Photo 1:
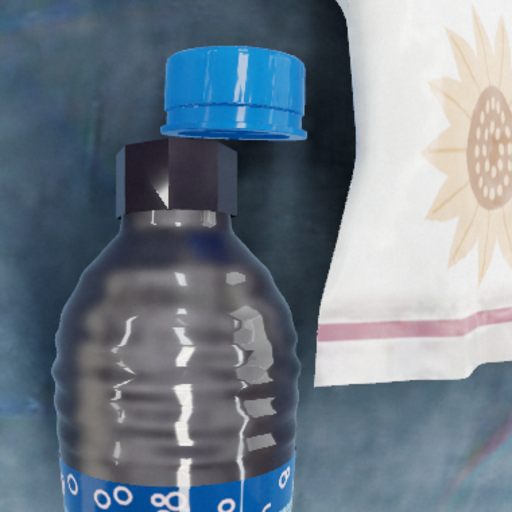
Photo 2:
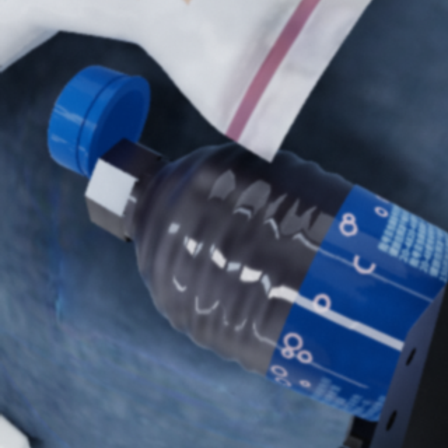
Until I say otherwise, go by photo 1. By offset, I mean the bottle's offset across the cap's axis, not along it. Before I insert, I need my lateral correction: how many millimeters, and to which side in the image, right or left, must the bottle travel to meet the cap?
12.6 mm, right
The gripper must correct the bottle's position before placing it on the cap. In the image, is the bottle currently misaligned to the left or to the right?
To the left
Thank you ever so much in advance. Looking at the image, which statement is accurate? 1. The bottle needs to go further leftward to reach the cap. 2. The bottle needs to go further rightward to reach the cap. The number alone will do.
2
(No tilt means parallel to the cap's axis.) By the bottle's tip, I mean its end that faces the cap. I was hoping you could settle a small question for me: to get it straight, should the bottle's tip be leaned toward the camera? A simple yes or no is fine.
Yes
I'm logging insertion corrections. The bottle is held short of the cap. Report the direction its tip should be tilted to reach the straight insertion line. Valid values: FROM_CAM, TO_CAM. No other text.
TO_CAM
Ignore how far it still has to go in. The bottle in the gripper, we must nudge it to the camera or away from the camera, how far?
Away from the camera, 4.7 mm.
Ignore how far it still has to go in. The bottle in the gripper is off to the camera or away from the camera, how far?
To the camera, 4.7 mm.
